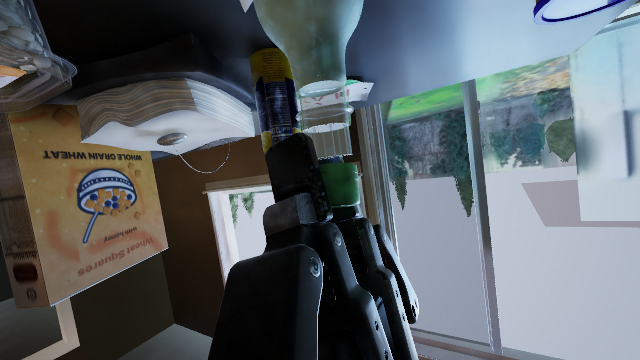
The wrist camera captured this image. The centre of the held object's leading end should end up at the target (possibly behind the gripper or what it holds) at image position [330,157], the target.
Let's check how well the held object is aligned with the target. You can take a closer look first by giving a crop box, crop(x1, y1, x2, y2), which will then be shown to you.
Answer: crop(280, 140, 390, 250)
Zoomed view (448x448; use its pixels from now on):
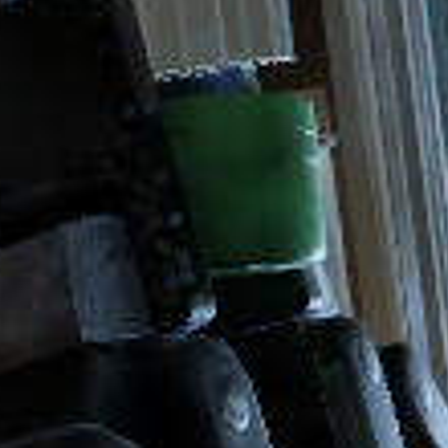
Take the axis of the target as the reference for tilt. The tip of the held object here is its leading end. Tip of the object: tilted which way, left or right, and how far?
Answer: 2° to the right
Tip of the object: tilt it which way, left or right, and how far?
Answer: 2° to the left
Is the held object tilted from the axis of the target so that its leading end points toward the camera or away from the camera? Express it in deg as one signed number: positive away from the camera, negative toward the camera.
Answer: 12
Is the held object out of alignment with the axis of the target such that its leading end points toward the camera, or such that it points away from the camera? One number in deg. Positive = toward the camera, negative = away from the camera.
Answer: -12
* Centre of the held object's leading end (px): (197, 119)
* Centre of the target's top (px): (205, 70)
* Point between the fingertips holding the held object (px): (102, 37)
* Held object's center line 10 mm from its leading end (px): (206, 207)
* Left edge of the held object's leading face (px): (83, 131)
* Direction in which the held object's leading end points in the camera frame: [-0.09, -0.98, 0.15]
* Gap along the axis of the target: 5.3 mm
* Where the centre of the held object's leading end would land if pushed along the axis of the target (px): (190, 72)
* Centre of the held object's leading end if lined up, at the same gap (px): (212, 117)
